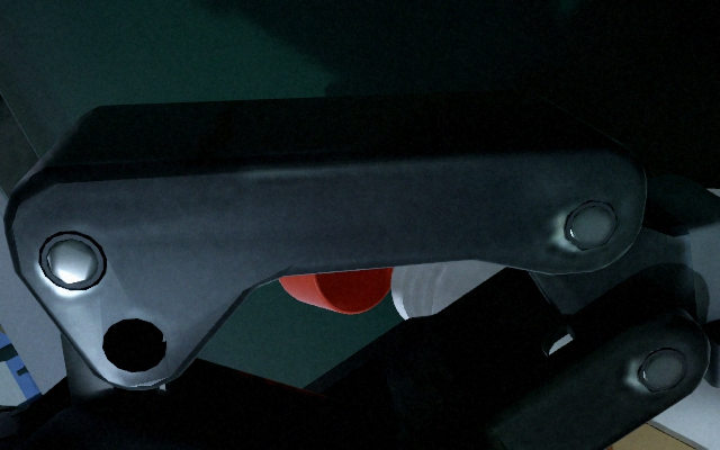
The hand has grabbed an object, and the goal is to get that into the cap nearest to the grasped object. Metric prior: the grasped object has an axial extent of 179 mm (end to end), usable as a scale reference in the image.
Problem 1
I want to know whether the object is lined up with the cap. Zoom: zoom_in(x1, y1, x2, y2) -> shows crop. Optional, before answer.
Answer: zoom_in(280, 120, 510, 350)
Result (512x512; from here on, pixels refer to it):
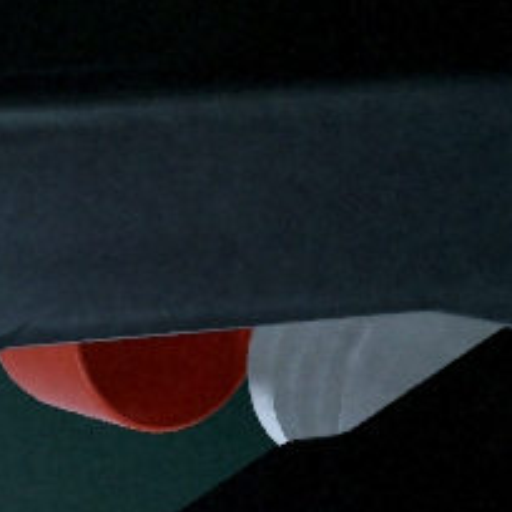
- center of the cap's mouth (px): (175, 303)
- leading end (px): (329, 343)
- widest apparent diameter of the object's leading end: 222 px
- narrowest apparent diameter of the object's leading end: 163 px
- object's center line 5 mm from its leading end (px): (359, 356)
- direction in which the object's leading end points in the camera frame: [-0.56, -0.21, 0.80]
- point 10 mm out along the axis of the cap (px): (235, 314)
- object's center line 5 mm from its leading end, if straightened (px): (363, 349)
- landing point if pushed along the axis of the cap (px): (234, 325)
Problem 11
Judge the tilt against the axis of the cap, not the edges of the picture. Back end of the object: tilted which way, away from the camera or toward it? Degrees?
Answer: Toward the camera, 3.7°
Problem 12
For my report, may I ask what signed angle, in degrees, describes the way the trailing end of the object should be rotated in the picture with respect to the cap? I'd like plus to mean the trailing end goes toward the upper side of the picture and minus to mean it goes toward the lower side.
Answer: +8.2°
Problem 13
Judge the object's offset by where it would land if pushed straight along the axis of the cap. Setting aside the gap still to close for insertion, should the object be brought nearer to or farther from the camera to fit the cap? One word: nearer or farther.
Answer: nearer
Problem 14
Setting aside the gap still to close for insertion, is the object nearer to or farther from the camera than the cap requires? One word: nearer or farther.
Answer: farther
